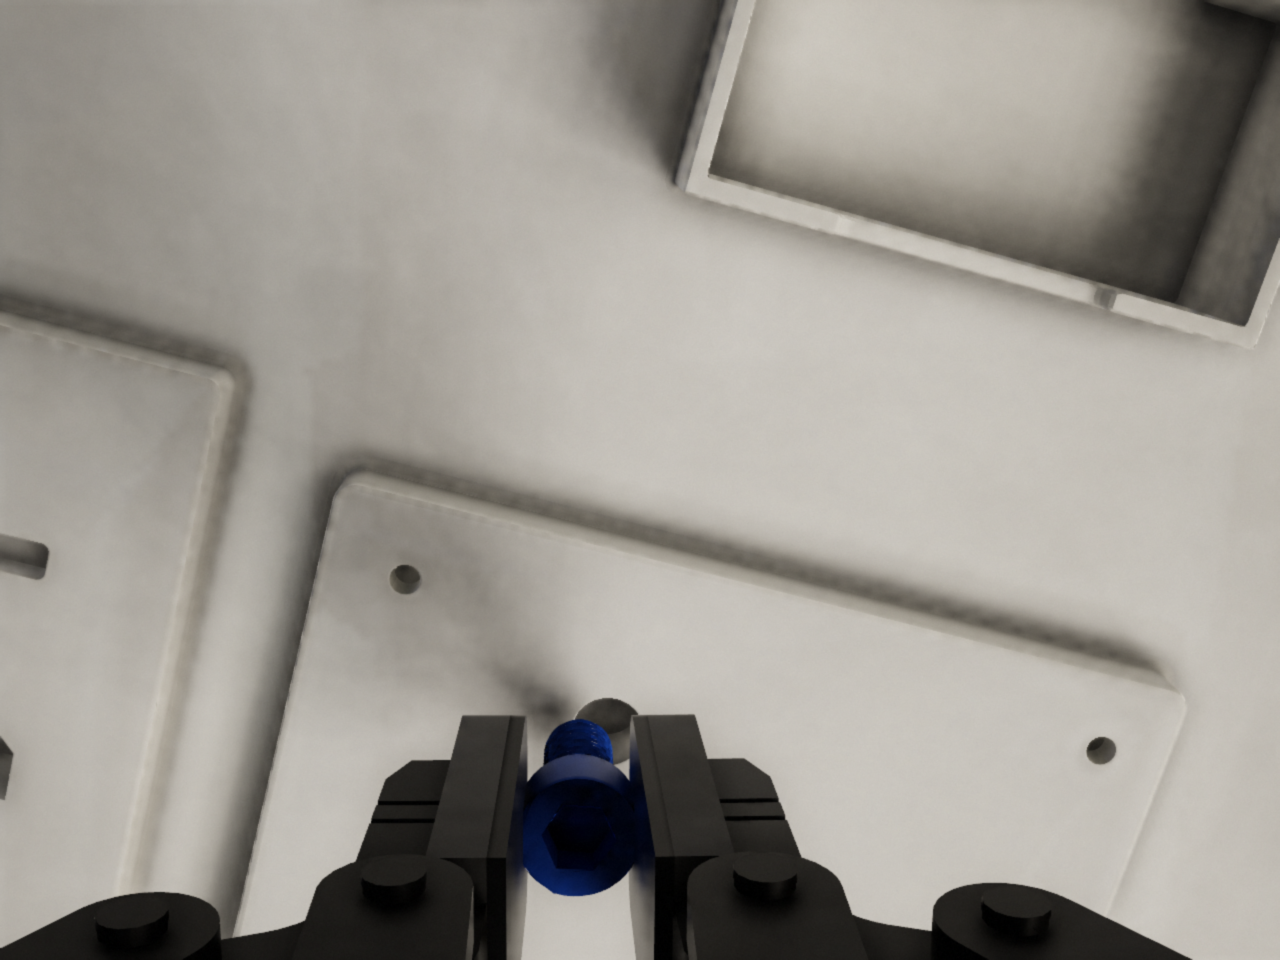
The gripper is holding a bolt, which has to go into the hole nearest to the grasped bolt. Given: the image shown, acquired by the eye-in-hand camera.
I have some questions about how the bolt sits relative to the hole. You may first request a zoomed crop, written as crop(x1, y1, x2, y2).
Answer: crop(440, 610, 750, 920)
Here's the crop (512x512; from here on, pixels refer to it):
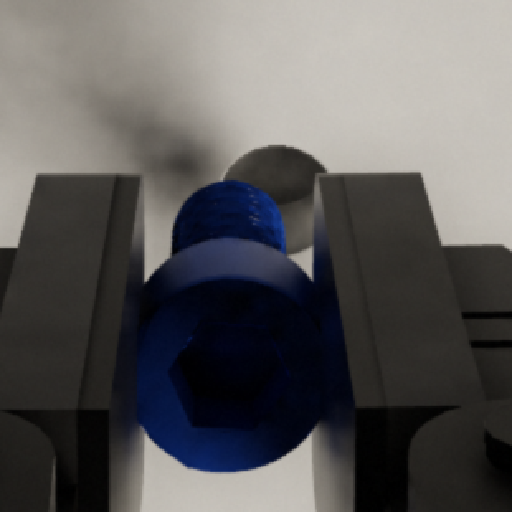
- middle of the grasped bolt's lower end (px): (228, 233)
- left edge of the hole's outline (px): (217, 201)
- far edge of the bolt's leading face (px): (228, 288)
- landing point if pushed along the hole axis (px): (229, 201)
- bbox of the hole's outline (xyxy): [217, 147, 334, 255]
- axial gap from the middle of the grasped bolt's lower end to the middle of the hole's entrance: 6 mm
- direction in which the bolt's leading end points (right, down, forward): [-0.04, -0.13, 0.99]

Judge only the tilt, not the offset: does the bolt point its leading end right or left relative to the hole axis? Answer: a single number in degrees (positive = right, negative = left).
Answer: -1

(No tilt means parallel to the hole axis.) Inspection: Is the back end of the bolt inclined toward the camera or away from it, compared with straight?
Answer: The back end is inclined 7° toward the camera.
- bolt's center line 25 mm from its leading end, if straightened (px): (222, 402)
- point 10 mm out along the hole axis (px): (277, 259)
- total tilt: 7 degrees
